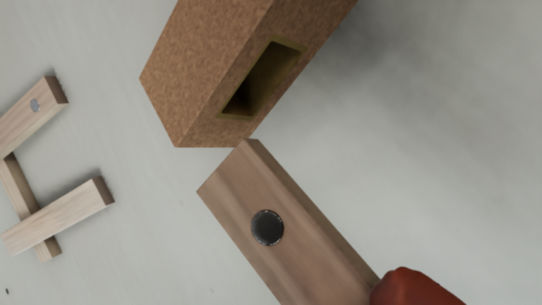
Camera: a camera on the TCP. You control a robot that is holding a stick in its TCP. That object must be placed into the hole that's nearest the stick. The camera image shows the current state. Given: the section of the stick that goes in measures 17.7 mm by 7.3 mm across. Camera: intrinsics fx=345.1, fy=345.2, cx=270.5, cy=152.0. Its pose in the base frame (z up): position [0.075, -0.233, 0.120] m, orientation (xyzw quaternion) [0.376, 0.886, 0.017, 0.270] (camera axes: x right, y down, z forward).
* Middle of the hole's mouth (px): (261, 83)
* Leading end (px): (226, 164)
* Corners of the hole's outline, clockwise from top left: (271, 40), (302, 52), (253, 116), (220, 113)
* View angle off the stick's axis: 70 deg
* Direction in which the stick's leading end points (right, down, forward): [-0.63, -0.72, 0.29]
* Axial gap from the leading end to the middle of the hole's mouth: 13.0 mm
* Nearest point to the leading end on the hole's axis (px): (289, 120)
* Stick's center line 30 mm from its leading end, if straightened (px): (295, 281)
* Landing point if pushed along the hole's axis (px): (202, 124)
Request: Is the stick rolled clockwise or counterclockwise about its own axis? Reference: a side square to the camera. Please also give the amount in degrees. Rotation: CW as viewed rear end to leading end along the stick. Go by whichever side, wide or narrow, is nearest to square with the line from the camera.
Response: Counterclockwise, 25 deg
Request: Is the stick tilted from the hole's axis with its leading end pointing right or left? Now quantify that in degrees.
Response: Left, 7 deg
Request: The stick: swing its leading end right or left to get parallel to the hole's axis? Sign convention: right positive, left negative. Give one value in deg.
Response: 7
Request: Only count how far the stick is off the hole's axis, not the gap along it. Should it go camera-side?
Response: Yes.
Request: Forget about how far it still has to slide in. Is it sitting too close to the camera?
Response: No
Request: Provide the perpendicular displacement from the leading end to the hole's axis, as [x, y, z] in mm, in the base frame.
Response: [-15.3, 2.7, -8.6]
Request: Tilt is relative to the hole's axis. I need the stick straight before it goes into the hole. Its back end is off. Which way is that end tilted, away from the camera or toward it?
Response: Away from the camera.
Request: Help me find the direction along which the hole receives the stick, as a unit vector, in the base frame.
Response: [0.00, -0.96, -0.30]
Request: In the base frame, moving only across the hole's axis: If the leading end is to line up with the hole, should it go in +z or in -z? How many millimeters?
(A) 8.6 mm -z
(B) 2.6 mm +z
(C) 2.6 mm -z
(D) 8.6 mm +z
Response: A
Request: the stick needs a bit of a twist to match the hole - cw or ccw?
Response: ccw
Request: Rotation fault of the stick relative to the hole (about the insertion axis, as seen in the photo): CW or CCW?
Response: CW
